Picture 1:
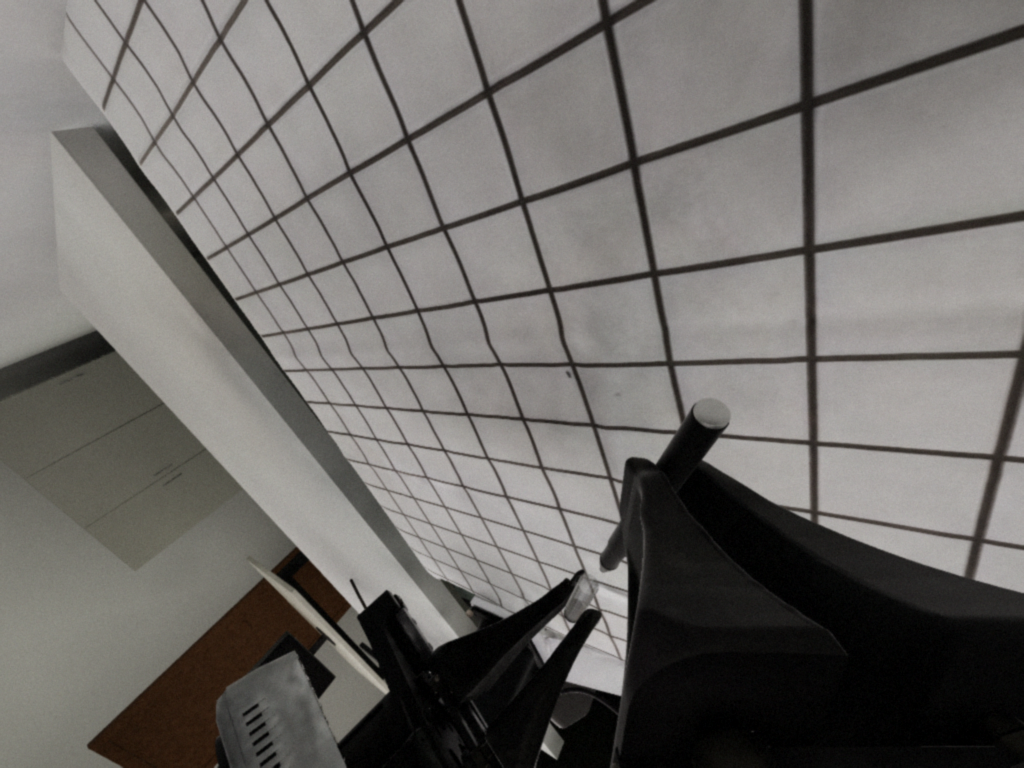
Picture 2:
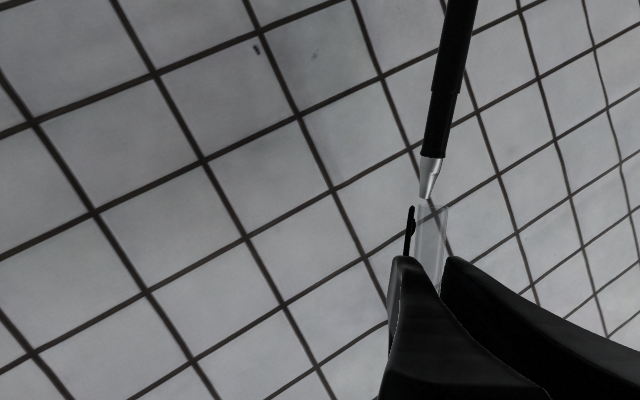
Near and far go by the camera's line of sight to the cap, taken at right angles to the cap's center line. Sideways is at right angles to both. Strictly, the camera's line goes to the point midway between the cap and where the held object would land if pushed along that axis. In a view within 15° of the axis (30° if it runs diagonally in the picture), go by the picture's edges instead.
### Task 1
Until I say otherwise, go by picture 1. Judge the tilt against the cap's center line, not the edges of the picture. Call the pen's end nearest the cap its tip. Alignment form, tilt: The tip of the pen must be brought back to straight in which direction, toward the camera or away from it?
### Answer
The tip must be brought back 9° toward the camera.
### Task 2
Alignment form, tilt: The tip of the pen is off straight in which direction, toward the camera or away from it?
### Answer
The tip is off straight by 9° away from the camera.
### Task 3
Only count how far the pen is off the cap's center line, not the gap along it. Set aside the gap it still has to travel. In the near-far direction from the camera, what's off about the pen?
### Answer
It's too far from the camera.
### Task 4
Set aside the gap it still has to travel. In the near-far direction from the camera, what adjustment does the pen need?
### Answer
Move it nearer the camera.
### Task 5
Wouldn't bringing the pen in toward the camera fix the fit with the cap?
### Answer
Yes
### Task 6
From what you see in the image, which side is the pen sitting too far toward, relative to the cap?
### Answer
The right
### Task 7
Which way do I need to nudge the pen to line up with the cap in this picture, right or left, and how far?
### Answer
Left, 2.2 mm
